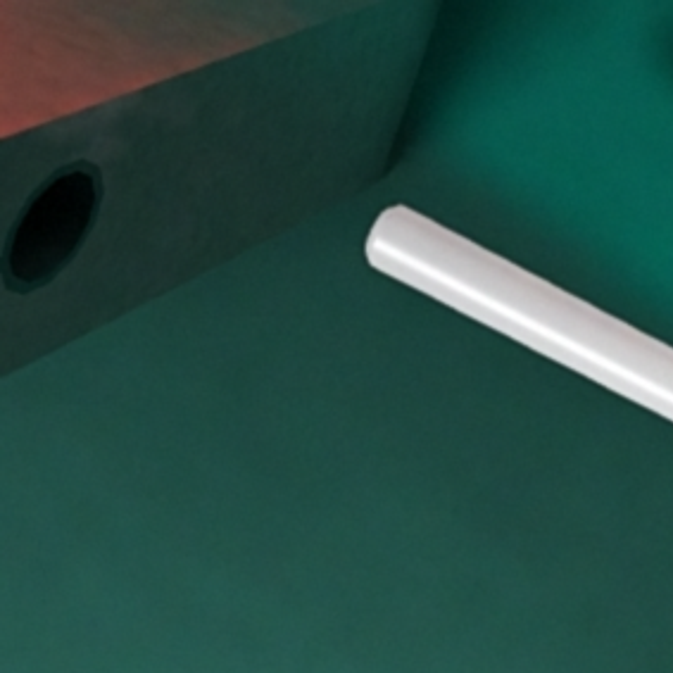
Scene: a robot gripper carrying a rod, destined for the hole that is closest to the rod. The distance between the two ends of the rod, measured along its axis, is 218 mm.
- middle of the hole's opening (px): (53, 227)
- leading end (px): (378, 230)
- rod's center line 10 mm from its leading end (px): (528, 309)
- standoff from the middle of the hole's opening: 10.3 mm
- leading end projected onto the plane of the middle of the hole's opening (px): (220, 140)

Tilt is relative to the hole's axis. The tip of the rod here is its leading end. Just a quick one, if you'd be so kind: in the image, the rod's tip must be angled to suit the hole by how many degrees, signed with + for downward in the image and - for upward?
-3°

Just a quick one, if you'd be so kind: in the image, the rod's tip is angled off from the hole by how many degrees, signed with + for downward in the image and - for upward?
+3°

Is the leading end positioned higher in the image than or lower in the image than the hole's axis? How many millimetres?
9.8 mm higher

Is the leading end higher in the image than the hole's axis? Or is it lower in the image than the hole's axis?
higher

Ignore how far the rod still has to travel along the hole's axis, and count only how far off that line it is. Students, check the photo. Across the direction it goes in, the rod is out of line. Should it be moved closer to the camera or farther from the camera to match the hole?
Closer

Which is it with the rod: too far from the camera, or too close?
Too far from the camera, 13.7 mm.

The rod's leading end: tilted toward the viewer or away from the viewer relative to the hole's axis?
toward

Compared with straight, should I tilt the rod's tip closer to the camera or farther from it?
Farther from the camera.
